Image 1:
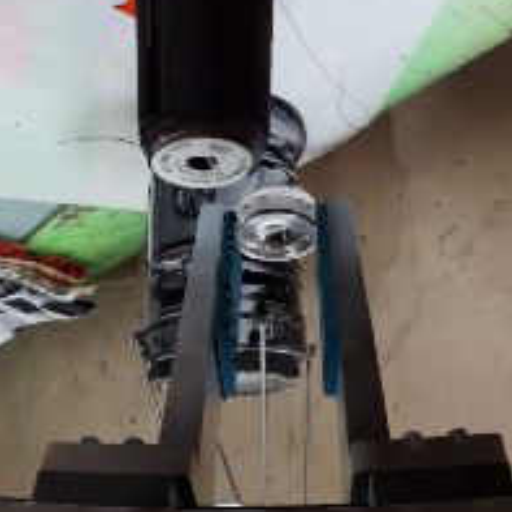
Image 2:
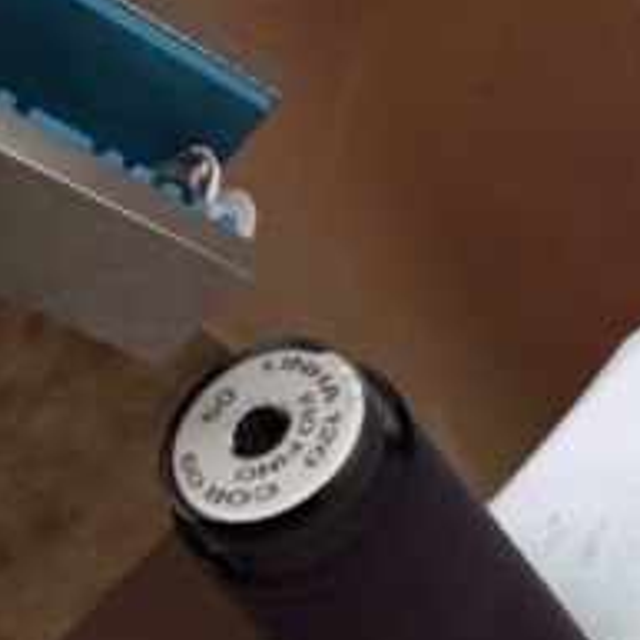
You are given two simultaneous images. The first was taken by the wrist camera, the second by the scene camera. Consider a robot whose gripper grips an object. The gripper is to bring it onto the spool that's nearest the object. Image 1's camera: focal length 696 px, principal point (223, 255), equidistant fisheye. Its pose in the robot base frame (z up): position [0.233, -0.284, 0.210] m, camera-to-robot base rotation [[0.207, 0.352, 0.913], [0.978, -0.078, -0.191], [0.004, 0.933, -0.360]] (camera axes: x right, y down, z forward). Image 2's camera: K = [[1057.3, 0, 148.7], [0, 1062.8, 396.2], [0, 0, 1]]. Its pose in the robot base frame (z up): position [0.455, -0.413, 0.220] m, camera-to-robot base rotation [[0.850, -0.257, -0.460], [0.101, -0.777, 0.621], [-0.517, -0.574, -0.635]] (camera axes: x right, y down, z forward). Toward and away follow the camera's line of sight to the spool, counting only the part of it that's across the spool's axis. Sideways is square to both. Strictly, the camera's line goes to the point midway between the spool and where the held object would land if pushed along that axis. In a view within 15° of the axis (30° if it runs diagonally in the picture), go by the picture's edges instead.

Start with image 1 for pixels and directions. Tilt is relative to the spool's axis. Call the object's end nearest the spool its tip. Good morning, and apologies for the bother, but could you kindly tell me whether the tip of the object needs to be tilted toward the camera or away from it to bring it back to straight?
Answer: Toward
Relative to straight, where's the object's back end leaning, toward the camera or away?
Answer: It's leaning toward the camera.
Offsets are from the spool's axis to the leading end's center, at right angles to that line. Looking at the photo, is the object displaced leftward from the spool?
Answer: No
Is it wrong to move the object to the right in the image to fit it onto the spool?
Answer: Yes
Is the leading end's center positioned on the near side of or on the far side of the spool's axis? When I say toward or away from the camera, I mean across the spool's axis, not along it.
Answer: near side
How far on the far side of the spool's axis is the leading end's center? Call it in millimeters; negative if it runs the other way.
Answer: -5.3
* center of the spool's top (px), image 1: (204, 162)
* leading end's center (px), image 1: (275, 207)
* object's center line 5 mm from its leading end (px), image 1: (275, 223)
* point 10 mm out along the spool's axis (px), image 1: (203, 195)
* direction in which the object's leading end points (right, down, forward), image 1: [0.02, -0.84, 0.54]
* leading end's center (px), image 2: (198, 253)
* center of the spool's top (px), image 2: (257, 427)
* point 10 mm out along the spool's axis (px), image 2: (223, 385)
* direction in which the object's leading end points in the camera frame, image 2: [0.68, 0.53, 0.51]
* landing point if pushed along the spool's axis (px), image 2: (252, 326)
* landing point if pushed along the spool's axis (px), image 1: (273, 152)
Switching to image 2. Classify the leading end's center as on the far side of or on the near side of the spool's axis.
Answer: far side
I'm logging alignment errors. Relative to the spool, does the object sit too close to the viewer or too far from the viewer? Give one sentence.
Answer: It sits too far from the viewer.
